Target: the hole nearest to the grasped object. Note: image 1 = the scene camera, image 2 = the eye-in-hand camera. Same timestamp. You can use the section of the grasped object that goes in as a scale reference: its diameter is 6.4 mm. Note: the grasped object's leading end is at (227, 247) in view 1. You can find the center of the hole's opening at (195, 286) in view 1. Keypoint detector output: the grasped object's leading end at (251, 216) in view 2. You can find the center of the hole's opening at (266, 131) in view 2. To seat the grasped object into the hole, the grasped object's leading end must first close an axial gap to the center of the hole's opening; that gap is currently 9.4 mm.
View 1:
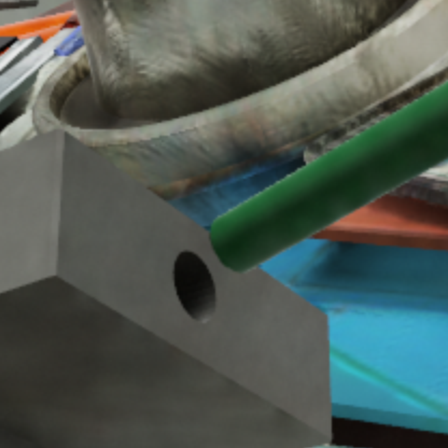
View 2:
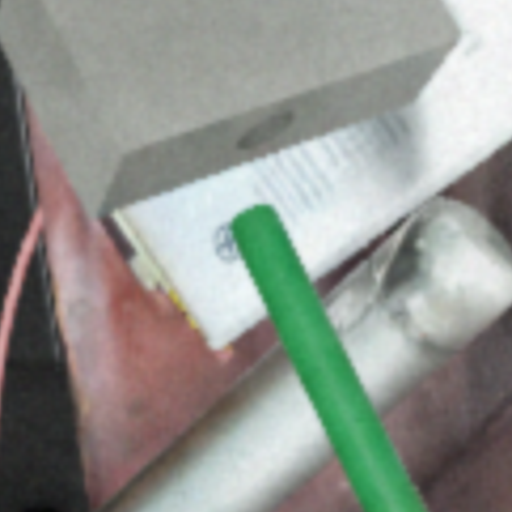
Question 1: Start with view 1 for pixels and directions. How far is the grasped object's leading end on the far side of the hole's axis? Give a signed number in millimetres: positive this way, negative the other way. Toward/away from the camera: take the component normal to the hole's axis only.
-7

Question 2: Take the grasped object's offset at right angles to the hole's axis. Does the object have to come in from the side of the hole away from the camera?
No

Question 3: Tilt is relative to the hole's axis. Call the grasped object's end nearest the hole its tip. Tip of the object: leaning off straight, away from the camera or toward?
Away

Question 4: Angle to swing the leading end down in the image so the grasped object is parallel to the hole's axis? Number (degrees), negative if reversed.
-10
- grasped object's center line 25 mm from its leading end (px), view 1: (418, 136)
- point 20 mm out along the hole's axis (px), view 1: (351, 236)
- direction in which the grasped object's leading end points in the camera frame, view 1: [-0.76, 0.41, 0.50]
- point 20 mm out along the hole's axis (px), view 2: (344, 264)
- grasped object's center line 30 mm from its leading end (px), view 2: (354, 428)
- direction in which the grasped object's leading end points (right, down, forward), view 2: [-0.45, -0.76, 0.47]
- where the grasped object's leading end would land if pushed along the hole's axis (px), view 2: (215, 153)
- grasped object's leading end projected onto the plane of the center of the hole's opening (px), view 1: (154, 271)

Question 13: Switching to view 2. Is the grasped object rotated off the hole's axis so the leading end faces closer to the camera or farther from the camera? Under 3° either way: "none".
farther

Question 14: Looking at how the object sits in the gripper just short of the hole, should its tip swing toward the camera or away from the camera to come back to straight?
Its tip should swing 10° toward the camera.

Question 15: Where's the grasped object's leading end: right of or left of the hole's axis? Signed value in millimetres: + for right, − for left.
-7

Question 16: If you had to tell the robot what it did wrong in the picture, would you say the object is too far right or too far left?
I'd say it's too far left.
